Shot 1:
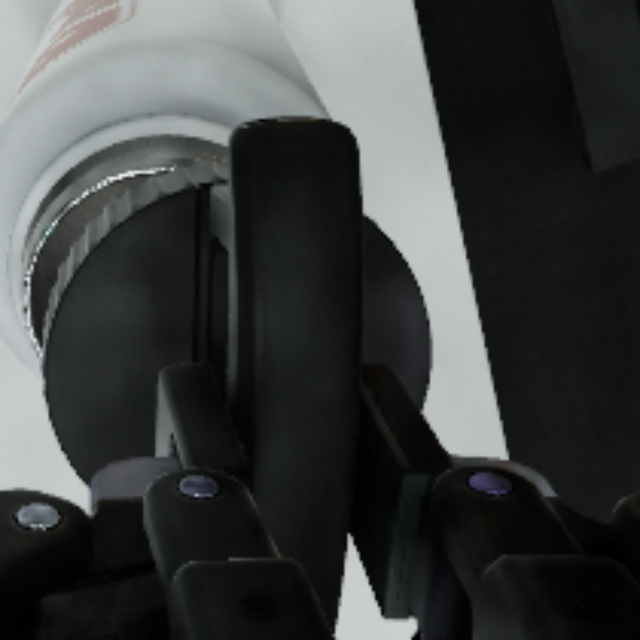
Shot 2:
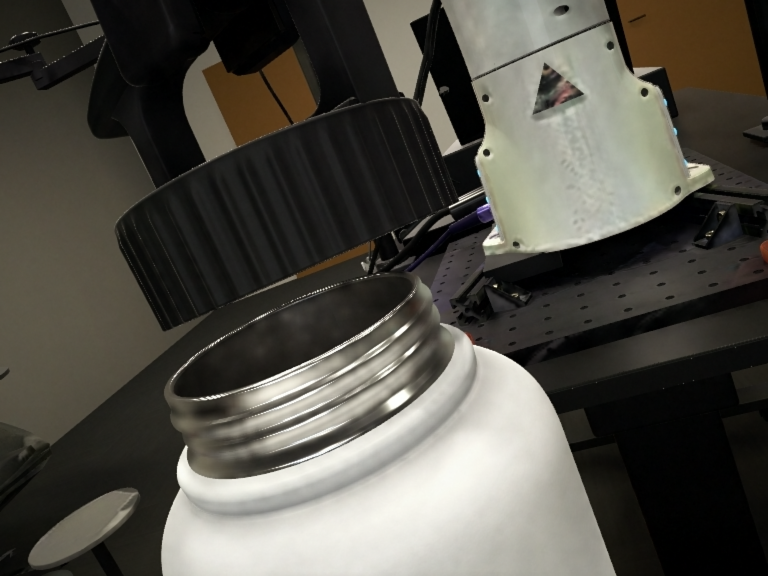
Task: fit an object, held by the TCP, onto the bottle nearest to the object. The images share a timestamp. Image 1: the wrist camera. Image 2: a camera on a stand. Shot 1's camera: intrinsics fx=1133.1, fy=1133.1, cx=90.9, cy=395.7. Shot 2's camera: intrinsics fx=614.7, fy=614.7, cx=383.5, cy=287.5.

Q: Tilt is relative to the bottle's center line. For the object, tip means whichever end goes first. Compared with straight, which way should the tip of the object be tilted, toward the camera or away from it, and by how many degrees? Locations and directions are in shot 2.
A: Away from the camera, 9°
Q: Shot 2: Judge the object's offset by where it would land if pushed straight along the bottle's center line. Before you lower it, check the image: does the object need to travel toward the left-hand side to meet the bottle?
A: Yes
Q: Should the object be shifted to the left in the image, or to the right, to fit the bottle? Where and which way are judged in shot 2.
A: It should be shifted to the left.
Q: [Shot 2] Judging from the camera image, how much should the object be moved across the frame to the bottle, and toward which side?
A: 9.7 mm toward the left
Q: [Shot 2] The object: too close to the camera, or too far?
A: Too far
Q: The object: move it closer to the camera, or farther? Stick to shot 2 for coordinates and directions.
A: Closer
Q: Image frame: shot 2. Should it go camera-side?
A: Yes.
